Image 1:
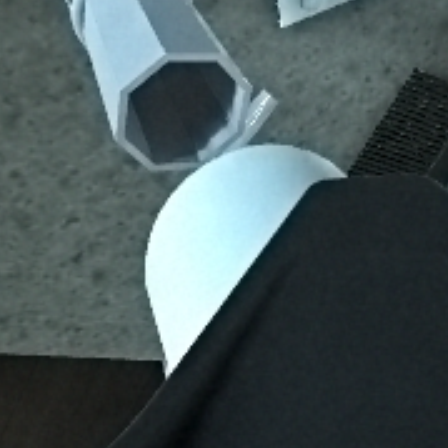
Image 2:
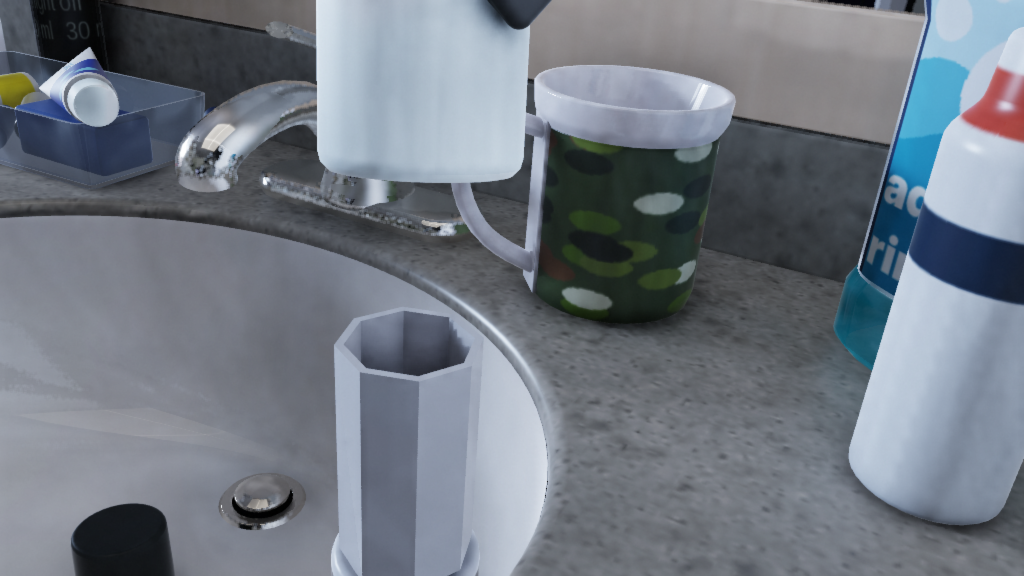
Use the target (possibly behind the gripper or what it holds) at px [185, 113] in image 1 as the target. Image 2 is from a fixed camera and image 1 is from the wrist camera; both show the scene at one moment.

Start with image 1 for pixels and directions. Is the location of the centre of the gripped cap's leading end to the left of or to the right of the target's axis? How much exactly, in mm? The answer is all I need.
1 mm right
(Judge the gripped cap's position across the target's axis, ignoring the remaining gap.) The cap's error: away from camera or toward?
Away from the camera.
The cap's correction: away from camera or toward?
Toward the camera.
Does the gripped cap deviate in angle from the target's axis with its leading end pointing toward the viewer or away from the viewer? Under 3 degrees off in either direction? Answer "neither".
Away
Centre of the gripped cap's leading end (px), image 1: (254, 243)
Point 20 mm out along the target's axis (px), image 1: (220, 185)
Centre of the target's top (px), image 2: (410, 341)
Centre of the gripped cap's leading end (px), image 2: (421, 172)
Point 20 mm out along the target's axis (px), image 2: (412, 229)
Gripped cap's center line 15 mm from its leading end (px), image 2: (423, 68)
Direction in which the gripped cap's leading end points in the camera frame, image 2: [-0.05, 0.97, 0.23]
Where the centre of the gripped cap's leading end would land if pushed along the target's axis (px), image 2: (417, 348)
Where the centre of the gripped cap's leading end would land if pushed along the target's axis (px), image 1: (193, 123)
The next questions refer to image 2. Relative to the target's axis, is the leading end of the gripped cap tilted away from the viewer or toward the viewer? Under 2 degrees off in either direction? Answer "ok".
Toward
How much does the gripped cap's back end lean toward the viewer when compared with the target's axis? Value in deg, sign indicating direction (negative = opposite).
-13
